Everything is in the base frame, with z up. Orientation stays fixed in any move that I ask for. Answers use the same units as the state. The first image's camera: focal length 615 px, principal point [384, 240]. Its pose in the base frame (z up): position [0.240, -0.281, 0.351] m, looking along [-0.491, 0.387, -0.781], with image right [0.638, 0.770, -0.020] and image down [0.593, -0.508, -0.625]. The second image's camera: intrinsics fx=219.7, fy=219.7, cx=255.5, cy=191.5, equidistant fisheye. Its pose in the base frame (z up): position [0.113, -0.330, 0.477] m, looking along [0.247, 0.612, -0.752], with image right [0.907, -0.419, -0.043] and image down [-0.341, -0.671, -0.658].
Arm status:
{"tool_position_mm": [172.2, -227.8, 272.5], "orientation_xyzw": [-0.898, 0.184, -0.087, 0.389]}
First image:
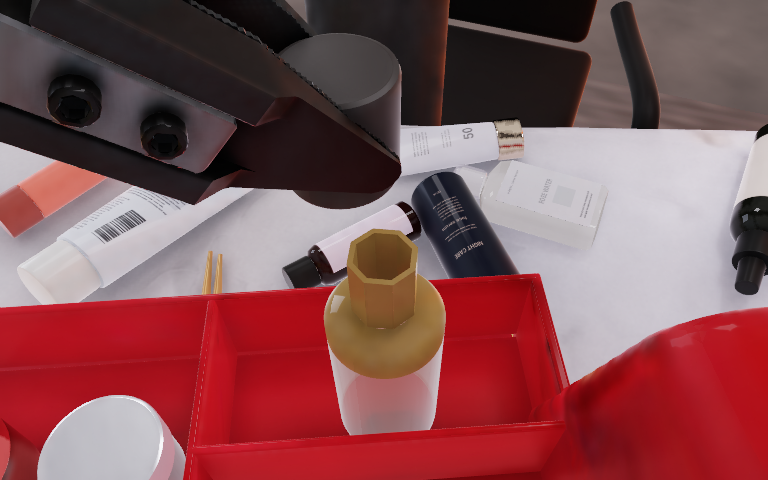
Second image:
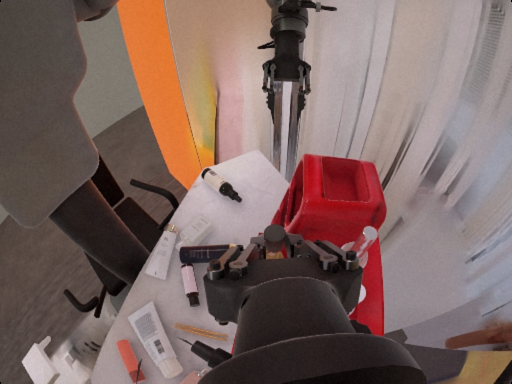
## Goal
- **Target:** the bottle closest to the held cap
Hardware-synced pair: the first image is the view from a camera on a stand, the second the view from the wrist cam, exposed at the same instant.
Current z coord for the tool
272.5 mm

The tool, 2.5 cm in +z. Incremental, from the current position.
[0.0, 0.0, 25.0]
